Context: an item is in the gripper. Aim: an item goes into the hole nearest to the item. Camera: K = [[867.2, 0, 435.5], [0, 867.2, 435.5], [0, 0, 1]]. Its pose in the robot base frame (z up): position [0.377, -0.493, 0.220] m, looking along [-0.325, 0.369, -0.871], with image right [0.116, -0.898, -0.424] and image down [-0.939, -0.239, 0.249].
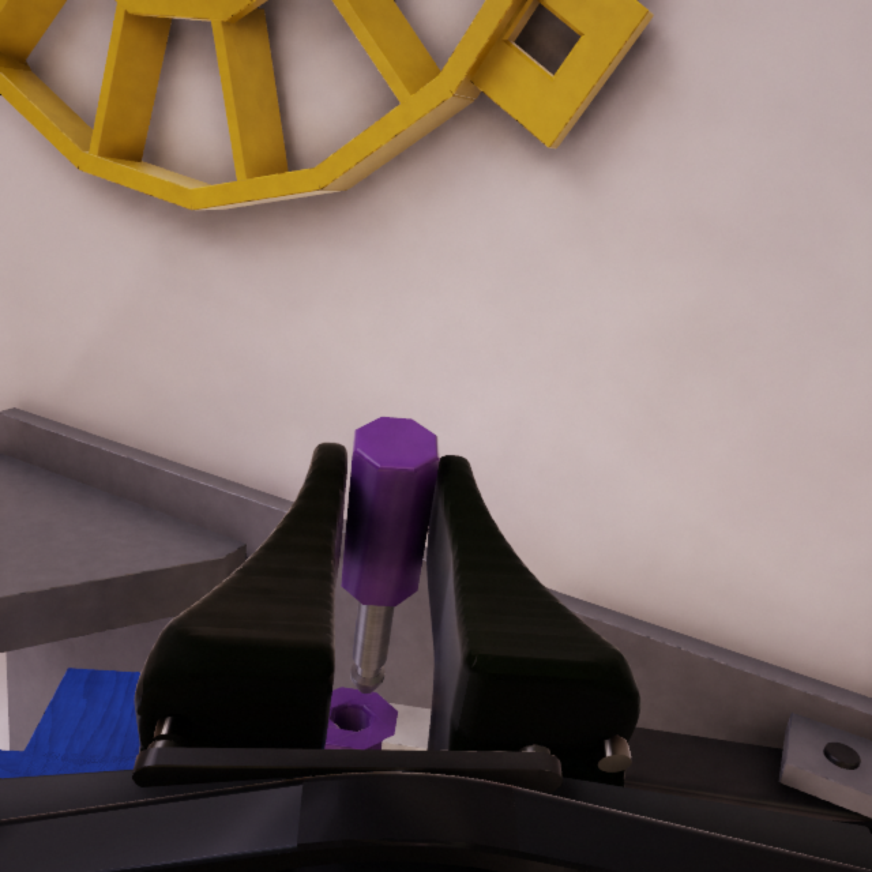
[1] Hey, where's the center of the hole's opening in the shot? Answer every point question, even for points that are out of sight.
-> (352, 717)

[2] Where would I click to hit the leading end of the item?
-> (365, 687)

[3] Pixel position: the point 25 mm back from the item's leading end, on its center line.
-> (374, 618)

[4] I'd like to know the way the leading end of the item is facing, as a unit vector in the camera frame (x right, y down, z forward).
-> [-0.13, 0.78, 0.61]

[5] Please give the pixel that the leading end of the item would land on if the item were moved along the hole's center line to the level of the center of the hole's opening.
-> (362, 716)

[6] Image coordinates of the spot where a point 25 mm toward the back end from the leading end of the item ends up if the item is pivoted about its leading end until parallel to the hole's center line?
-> (376, 594)

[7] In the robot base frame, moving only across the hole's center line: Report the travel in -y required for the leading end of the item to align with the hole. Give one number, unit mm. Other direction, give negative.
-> -1.9

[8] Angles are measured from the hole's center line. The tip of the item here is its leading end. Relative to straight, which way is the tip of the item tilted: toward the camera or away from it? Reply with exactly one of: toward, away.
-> away

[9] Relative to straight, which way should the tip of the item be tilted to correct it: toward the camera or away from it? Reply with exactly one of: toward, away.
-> toward

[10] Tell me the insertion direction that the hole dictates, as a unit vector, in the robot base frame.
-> [-1.00, 0.00, 0.02]

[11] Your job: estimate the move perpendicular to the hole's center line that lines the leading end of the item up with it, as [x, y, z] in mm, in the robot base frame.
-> [0.0, 1.9, 1.7]

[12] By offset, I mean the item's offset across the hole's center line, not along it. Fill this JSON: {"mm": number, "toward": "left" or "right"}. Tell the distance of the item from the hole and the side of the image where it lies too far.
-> {"mm": 2.5, "toward": "right"}

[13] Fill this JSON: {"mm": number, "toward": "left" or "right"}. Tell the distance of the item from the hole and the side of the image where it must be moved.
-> {"mm": 2.5, "toward": "left"}
